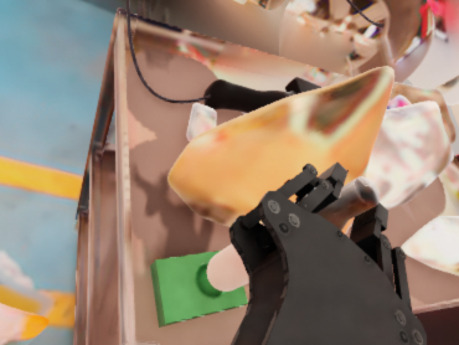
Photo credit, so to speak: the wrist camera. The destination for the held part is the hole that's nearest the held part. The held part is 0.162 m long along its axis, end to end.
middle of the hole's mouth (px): x=213, y=278
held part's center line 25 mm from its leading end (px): x=238, y=264
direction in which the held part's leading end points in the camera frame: [-0.52, 0.47, 0.71]
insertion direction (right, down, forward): [-0.46, 0.46, 0.76]
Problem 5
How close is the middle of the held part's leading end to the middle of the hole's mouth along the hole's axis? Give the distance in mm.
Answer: Hard to tell from this far: probably 37 to 73 mm. A closer look would settle it.
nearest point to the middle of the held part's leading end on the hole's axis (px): x=232, y=266
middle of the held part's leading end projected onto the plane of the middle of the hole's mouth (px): x=204, y=283
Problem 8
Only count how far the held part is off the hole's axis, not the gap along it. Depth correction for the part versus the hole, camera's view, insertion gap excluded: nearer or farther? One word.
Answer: farther
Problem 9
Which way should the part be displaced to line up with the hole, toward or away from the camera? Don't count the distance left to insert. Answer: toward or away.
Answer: away
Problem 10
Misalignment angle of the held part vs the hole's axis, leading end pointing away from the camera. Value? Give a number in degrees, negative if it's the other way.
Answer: -4.5
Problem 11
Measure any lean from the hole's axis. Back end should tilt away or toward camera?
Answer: toward
